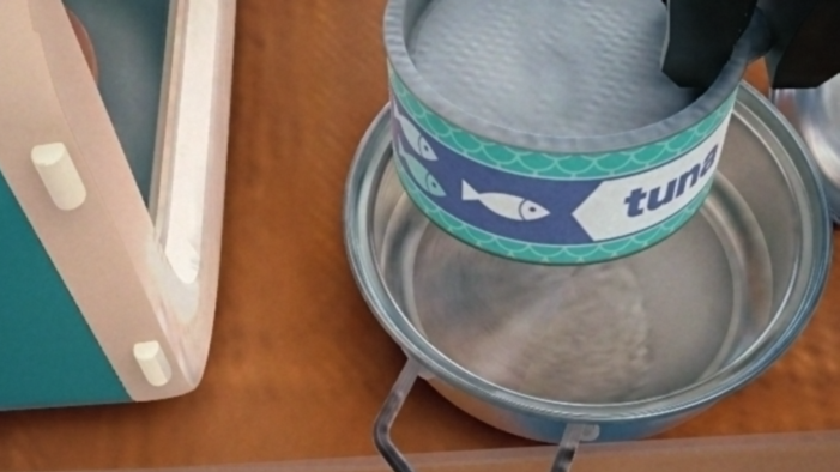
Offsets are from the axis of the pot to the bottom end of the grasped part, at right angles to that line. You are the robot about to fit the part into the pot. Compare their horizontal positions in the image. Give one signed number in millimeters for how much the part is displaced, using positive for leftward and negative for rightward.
+7.6 mm
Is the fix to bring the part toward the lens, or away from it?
Toward the lens, 3.4 mm.
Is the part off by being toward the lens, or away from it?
Away from the lens, 3.4 mm.
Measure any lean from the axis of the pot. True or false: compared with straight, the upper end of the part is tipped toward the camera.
False
